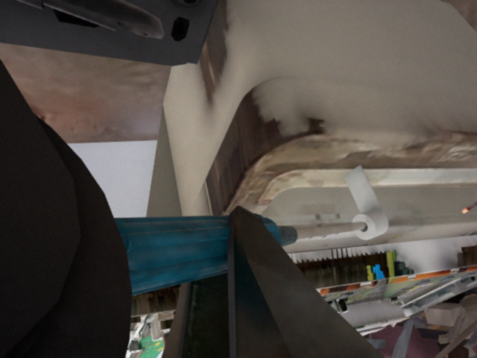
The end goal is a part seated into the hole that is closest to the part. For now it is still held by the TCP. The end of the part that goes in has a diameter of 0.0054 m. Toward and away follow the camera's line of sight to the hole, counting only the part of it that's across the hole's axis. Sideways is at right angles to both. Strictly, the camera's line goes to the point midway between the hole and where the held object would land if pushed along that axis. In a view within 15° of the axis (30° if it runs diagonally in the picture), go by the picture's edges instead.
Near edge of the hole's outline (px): (367, 225)
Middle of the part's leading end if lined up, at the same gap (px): (360, 227)
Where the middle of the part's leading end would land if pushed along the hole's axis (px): (367, 224)
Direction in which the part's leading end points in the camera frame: [0.64, 0.05, 0.77]
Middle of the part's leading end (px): (364, 225)
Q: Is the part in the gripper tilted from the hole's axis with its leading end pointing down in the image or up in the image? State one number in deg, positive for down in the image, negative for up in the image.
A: 5
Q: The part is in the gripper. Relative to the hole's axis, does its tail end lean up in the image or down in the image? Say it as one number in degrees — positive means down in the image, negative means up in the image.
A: -5
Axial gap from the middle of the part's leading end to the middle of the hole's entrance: 3.2 mm
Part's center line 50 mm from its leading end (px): (331, 229)
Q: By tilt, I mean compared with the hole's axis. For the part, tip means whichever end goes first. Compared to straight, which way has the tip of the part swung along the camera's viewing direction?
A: Away from the camera
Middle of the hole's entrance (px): (363, 226)
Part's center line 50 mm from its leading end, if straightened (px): (317, 242)
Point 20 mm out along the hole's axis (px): (345, 233)
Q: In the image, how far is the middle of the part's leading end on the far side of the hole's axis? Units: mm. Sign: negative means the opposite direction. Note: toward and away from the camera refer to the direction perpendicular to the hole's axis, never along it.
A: -3.9
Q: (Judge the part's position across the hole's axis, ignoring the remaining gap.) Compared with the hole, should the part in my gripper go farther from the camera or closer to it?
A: It should go farther from the camera.
